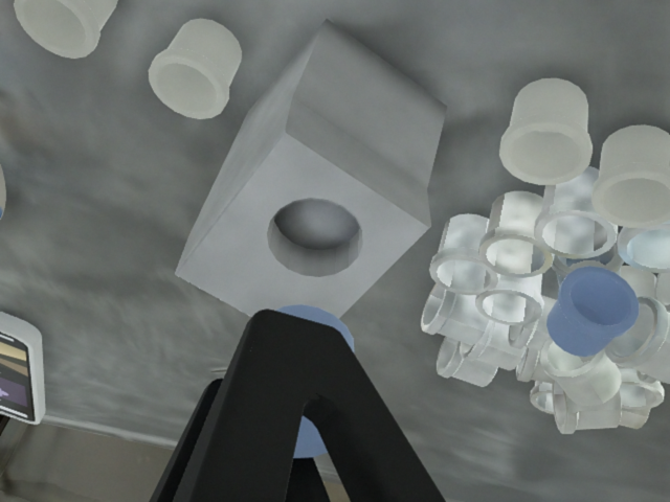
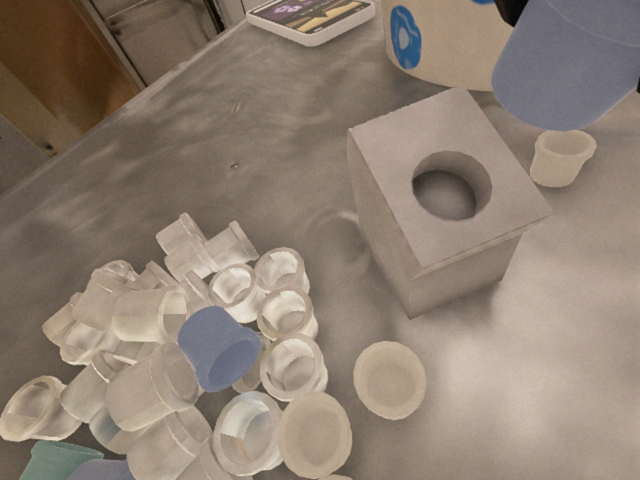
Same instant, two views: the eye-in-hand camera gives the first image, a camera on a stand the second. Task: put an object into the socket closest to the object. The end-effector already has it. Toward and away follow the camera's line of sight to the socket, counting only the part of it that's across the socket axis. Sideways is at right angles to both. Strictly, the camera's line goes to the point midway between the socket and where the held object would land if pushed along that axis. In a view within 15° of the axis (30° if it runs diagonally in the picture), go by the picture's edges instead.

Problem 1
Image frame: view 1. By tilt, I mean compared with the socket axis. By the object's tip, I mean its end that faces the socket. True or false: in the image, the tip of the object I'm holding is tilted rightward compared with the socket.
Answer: True
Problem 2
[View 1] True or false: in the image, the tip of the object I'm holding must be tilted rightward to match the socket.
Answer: False
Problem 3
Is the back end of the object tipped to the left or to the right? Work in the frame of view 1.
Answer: left
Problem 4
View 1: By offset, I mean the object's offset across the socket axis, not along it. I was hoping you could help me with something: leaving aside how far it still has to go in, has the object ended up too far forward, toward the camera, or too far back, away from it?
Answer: forward
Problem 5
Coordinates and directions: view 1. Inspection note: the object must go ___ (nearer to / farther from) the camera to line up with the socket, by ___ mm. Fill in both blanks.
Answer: Farther from, 3.6 mm
